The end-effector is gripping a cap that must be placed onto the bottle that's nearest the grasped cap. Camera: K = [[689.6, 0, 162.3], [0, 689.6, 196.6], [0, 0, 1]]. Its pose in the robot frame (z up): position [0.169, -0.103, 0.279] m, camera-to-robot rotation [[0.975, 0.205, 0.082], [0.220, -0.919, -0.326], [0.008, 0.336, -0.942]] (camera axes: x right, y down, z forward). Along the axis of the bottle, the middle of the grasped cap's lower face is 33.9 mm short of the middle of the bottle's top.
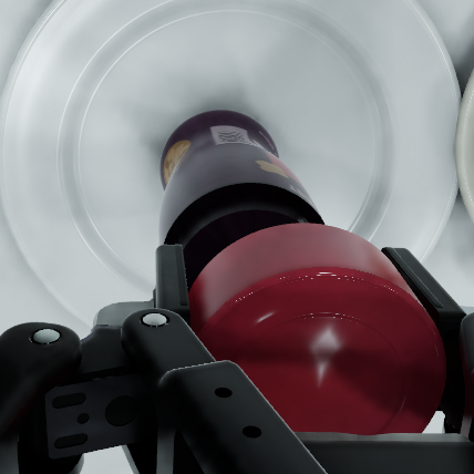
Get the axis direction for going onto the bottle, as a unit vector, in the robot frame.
[0.00, 0.00, -1.00]

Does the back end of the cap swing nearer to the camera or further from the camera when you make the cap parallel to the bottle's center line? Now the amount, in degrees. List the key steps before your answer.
Leading end at (294, 327)
20 mm back along its center line: (313, 382)
If it were straight, that would be at (314, 380)
The difference has a component of 1.8 px further from the camera
At about 4.42 px/mm, that's 1.8 / 4.42 = 0.4 mm
Its back end leans asin(0.4 / 20) = 1° that way, so its leading end points nearer to the camera
So: 1 deg nearer

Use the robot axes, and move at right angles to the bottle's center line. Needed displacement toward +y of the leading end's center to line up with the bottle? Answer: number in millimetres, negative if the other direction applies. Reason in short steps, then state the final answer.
Move to the right ≈ -6.4 mm, along [0.85, 0.52, 0.00]
Move further from the camera ≈ 4.6 mm, along [0.52, -0.85, 0.00]
y: -6.4 × 0.52 + 4.6 × -0.85 = -7.2 mm
So: -7.2

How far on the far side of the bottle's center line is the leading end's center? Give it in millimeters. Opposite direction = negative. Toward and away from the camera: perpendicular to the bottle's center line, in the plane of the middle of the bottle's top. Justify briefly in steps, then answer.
Leading end at (294, 327), bottle at (252, 283)
Gap along the axis ≈ 33.9 mm
Pushed straight on, it lands at (270, 261)
Its miss has a component of 15.7 px nearer to the camera
Scale that way ≈ 3.38 px/mm
Offset = 15.7 / 3.38 = 4.6 mm
So: -4.6

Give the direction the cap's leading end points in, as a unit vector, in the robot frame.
[0.00, 0.02, -1.00]

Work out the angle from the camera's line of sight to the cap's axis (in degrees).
33

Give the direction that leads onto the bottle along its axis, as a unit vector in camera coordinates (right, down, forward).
[-0.01, -0.34, 0.94]
